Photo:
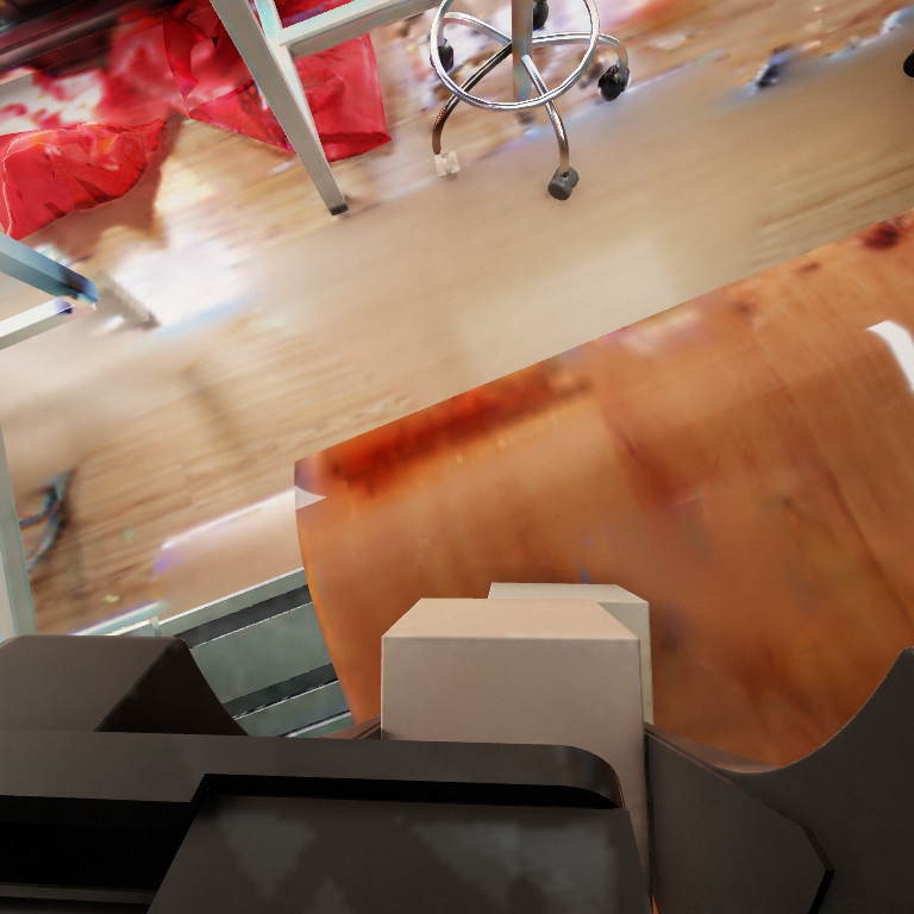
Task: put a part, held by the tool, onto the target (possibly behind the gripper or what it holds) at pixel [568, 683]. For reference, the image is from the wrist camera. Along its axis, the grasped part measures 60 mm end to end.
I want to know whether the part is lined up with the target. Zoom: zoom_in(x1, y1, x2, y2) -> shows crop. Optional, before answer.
zoom_in(260, 394, 780, 914)
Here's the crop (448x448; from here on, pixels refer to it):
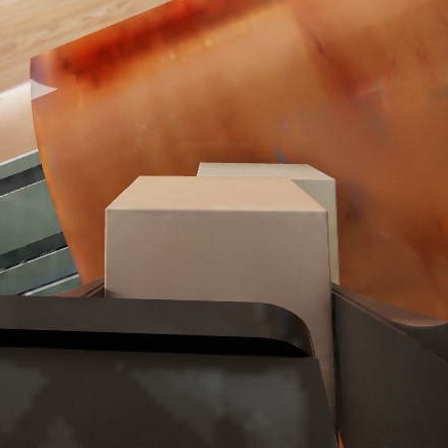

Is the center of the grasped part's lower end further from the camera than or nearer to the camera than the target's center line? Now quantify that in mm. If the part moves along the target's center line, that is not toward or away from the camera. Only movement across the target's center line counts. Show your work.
Leading end at (213, 253), target at (266, 249)
Gap along the axis ≈ 17.2 mm
Pushed straight on, it lands at (213, 241)
Its miss has a component of 17.6 px nearer to the camera
Scale that way ≈ 2.49 px/mm
Offset = 17.6 / 2.49 = 7.1 mm
=> nearer, 7.1 mm

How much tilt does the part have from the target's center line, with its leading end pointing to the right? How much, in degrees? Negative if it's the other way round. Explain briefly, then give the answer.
Leading end at (213, 253)
30 mm back along its center line: (214, 283)
If it were straight, that would be at (214, 282)
The difference has a component of 0.7 px to the right
At about 3.1 px/mm, that's 0.7 / 3.1 = 0.2 mm
Its tail end leans asin(0.2 / 30) = 0° that way
=> 0

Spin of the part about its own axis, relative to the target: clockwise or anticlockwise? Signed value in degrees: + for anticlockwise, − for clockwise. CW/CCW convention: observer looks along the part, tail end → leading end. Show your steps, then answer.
Across its leading end, its midline runs from (138, 252) to (290, 255)
Matched to the target, that would run from (138, 251) to (290, 256)
So it's rolled about 1° anticlockwise
=> 1

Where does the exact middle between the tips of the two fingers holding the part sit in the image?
(211, 283)

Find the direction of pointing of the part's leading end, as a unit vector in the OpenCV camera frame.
[0.08, 0.12, 0.99]

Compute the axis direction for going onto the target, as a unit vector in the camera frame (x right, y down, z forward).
[0.09, 0.13, 0.99]
